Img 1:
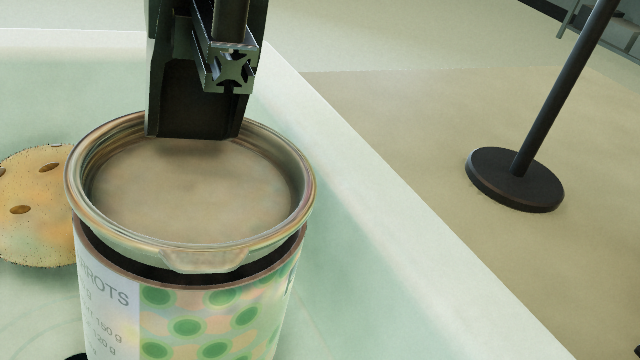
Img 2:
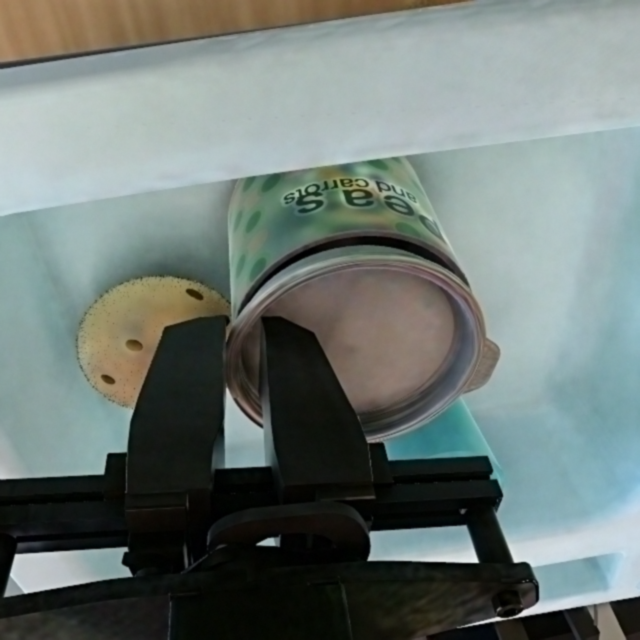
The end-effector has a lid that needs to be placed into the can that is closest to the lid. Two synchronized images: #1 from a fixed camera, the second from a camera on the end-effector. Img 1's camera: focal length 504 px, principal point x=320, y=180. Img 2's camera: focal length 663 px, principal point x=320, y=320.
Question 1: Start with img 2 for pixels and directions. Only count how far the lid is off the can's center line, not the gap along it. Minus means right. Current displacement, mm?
1.3 mm

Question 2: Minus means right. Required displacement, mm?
-1.3 mm
